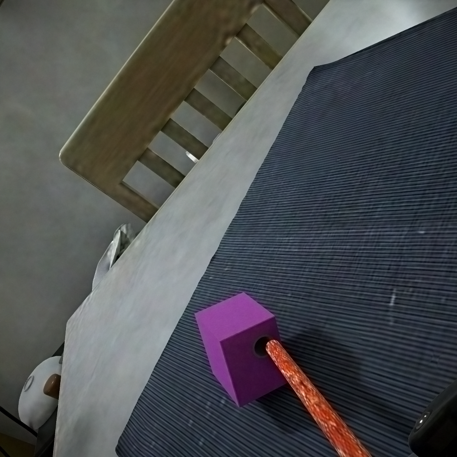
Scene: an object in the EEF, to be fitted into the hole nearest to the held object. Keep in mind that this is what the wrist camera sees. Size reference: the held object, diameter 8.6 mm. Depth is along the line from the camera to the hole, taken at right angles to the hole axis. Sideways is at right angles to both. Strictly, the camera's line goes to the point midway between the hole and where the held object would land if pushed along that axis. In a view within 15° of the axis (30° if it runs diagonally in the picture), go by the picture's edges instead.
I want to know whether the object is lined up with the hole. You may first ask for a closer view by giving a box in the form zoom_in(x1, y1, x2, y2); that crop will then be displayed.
zoom_in(230, 290, 330, 390)
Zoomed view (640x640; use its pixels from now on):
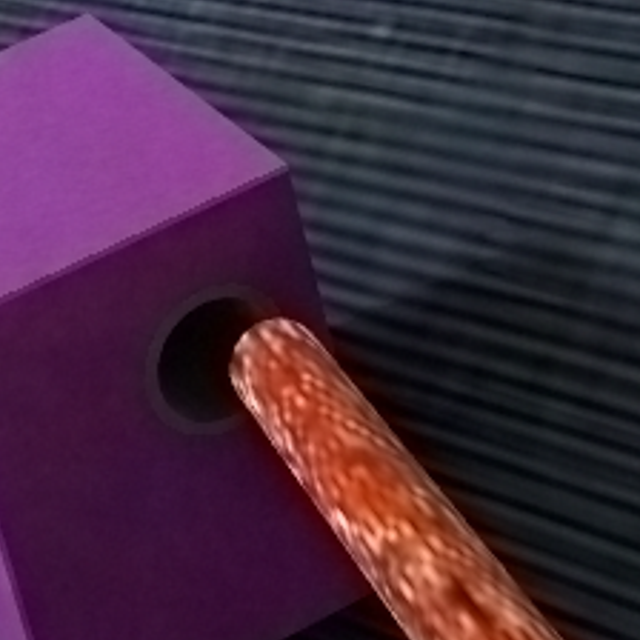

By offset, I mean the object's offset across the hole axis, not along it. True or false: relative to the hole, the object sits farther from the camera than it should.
False

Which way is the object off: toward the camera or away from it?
Toward the camera, 3.1 mm.

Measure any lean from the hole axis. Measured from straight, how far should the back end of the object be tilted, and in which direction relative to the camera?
15°, away from the camera

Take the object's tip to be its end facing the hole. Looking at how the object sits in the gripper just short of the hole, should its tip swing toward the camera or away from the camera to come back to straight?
Its tip should swing 15° toward the camera.

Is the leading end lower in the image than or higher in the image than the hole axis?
higher

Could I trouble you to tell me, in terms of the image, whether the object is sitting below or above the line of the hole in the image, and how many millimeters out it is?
Above, 3.3 mm
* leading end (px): (275, 363)
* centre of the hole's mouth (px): (217, 360)
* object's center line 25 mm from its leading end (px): (350, 463)
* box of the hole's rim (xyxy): [157, 297, 276, 422]
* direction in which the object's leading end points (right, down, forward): [-0.16, -0.09, 0.98]
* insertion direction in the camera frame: [-0.39, -0.20, 0.90]
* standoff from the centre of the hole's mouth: 10.7 mm
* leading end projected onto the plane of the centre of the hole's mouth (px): (220, 315)
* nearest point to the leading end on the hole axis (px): (271, 409)
